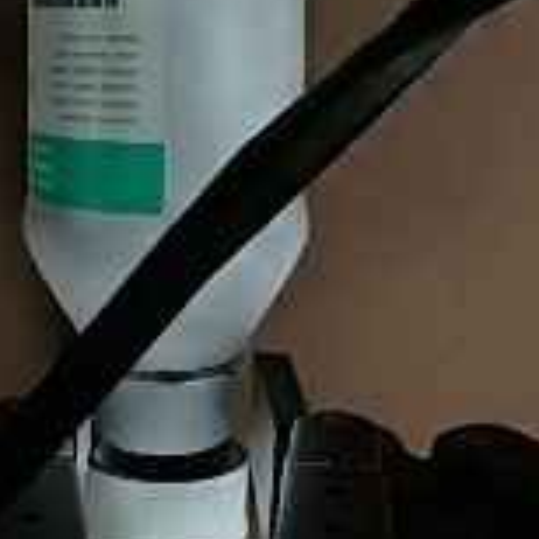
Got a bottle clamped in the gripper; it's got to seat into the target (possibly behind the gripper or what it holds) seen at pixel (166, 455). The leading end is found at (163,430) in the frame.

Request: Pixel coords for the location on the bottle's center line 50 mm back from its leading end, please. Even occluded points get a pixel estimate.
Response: (165,153)

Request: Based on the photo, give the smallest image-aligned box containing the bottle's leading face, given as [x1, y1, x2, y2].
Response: [97, 407, 230, 457]

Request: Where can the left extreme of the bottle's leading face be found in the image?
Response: (96,429)

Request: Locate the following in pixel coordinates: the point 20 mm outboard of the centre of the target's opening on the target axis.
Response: (166,349)

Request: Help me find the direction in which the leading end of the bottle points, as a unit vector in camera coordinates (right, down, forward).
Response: [0.00, 1.00, 0.04]

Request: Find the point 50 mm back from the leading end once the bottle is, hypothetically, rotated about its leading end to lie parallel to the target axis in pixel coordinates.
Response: (164,151)

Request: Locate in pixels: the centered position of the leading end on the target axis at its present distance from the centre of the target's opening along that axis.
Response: (166,425)

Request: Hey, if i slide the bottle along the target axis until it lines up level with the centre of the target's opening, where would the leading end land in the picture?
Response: (163,460)

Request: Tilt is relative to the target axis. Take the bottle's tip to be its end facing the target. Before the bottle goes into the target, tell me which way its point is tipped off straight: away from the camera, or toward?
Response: Away

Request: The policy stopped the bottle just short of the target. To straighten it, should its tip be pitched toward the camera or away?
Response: Its tip should be pitched toward the camera.

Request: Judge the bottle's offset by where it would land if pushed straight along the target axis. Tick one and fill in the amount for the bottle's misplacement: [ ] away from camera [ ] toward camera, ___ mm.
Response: Toward camera, 3 mm

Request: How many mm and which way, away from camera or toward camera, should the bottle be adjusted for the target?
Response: 3 mm away from the camera.
